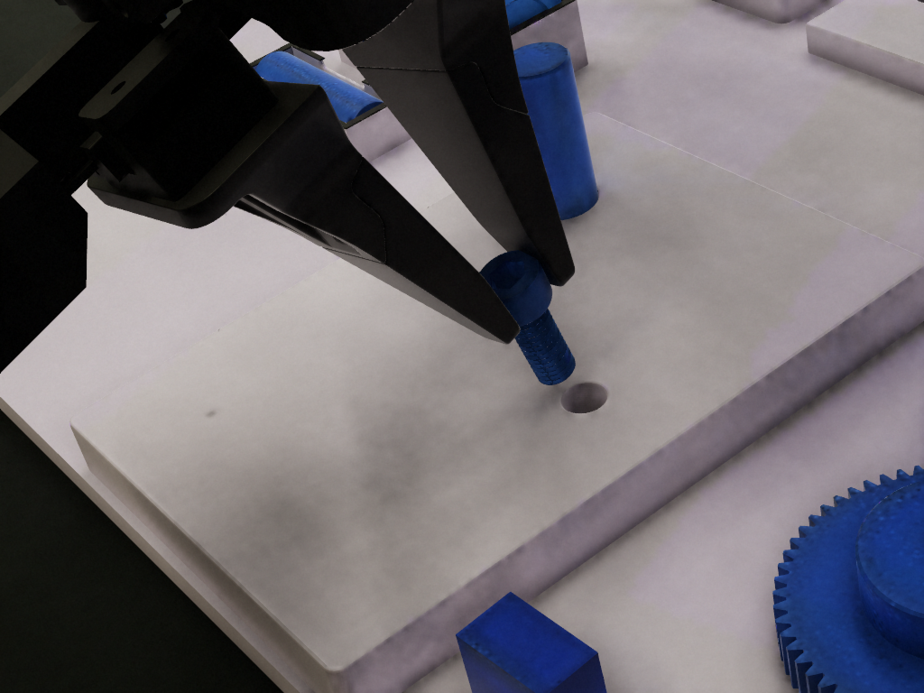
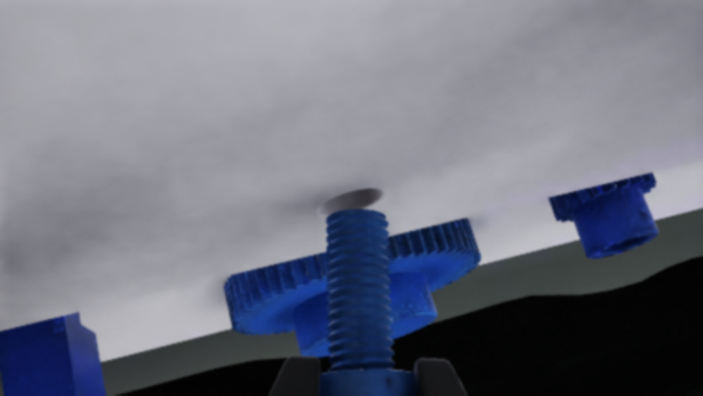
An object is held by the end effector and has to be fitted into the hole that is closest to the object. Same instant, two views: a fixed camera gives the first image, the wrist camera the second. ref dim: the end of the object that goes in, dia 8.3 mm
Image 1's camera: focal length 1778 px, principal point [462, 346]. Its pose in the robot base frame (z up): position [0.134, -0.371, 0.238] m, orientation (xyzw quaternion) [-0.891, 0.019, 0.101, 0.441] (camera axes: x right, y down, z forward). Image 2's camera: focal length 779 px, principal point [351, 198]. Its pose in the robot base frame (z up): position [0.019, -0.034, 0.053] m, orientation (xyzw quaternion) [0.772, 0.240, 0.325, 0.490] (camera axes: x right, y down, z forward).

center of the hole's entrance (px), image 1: [584, 397]
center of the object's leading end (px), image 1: [556, 370]
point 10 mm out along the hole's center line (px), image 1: [576, 357]
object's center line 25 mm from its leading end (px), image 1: [512, 285]
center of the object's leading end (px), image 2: [357, 218]
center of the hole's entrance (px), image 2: [350, 203]
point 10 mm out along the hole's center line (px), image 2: [370, 270]
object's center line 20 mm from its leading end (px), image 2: [362, 374]
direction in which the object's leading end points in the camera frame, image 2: [-0.03, -0.94, 0.33]
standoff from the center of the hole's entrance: 4 mm
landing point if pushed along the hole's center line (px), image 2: [348, 189]
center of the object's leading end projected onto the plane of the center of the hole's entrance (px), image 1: [560, 386]

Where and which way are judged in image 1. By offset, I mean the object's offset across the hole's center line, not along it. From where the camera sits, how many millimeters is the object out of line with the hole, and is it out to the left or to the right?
4 mm, to the left

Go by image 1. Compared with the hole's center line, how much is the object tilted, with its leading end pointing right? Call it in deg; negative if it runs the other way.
11

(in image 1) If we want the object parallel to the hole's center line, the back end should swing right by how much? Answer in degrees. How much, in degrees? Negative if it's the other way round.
11

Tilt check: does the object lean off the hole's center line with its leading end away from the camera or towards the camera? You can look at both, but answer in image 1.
away

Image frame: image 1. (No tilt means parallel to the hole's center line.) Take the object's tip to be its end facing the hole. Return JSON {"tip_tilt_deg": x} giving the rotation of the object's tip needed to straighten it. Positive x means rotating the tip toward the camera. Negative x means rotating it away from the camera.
{"tip_tilt_deg": 8}

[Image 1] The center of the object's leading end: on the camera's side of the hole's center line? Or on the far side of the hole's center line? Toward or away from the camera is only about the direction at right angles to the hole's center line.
far side

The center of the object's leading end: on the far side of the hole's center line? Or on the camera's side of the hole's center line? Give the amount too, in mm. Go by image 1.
far side, 5 mm

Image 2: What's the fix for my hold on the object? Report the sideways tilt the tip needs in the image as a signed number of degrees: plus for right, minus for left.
-14°
